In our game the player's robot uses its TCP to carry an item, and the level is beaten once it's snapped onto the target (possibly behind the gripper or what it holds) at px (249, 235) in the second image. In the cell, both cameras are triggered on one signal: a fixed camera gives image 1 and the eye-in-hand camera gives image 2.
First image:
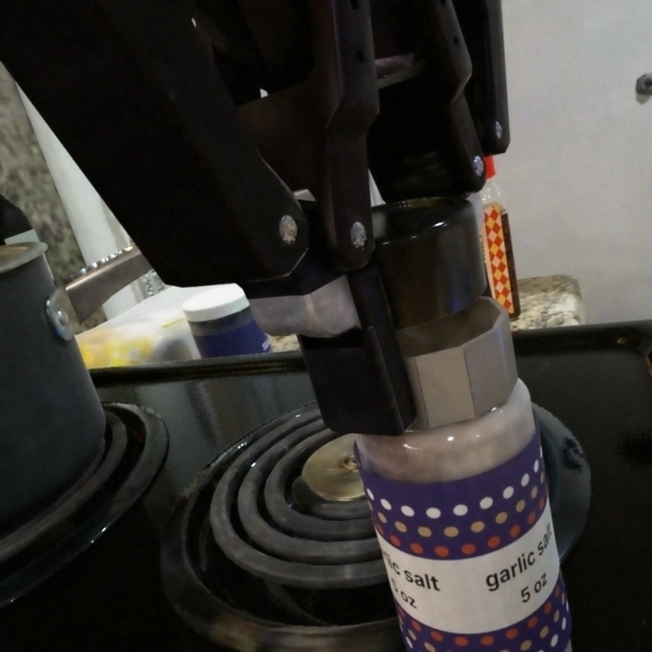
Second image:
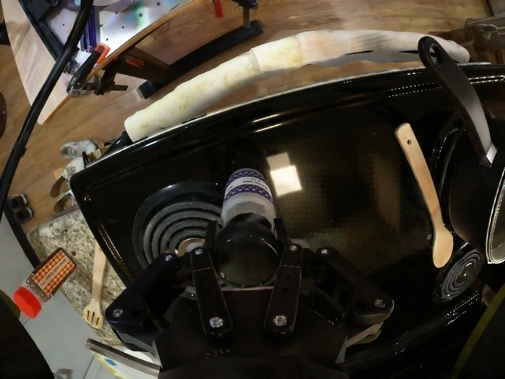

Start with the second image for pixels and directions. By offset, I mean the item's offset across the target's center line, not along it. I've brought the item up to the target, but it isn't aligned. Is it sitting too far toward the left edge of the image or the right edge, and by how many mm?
The left edge, 2.4 mm
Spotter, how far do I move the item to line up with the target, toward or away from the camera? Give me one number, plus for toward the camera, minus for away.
+8.1 mm
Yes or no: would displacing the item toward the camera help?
Yes
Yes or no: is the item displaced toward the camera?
No
